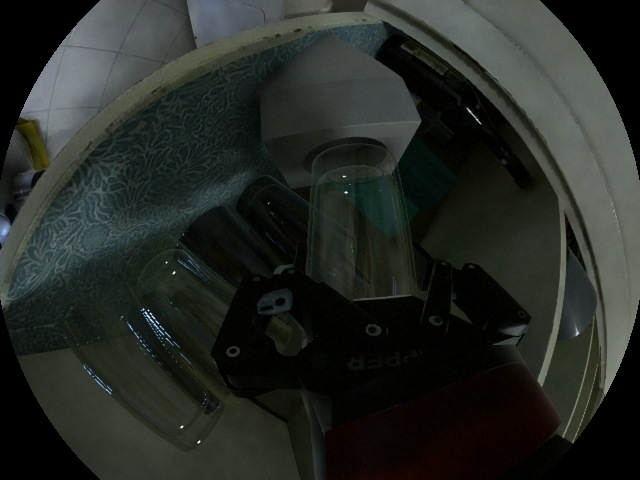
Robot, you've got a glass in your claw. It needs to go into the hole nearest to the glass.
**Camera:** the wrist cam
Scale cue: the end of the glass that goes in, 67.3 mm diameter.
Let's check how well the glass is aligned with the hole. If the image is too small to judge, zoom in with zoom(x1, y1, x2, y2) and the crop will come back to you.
zoom(210, 120, 450, 360)
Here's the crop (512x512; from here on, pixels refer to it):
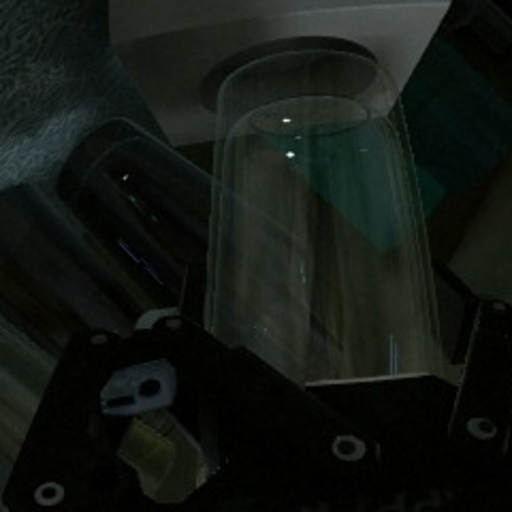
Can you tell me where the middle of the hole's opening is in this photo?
(289, 85)
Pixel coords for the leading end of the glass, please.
(306, 86)
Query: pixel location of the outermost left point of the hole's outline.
(201, 104)
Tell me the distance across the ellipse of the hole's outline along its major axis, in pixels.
183
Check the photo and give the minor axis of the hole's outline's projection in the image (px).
80
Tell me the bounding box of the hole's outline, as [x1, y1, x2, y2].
[198, 36, 378, 121]
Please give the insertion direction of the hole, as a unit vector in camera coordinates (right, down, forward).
[-0.14, -0.98, 0.11]
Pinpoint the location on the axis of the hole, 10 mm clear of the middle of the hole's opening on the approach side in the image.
(294, 109)
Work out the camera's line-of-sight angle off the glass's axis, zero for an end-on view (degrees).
66
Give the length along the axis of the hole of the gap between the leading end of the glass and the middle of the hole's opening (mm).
4.5
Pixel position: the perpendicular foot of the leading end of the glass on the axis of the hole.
(291, 95)
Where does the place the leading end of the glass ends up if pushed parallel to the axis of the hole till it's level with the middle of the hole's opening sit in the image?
(304, 75)
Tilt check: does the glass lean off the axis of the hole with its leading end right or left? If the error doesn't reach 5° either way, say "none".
Right
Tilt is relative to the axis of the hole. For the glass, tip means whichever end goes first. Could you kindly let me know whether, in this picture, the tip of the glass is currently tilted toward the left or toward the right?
The tip is tilted toward the right.
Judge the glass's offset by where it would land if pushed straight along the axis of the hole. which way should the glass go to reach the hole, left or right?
left
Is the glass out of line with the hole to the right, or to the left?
right
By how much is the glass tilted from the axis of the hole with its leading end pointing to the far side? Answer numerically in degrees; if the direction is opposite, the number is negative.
-2
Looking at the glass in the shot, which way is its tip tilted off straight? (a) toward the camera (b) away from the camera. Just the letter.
a
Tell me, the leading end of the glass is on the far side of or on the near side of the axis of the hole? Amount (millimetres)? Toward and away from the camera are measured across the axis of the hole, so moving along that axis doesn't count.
5.5 mm to the near side
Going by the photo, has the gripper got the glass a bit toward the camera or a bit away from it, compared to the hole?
A bit toward the camera, 5.5 mm.
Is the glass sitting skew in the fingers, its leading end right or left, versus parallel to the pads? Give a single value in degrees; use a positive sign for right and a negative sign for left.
-1
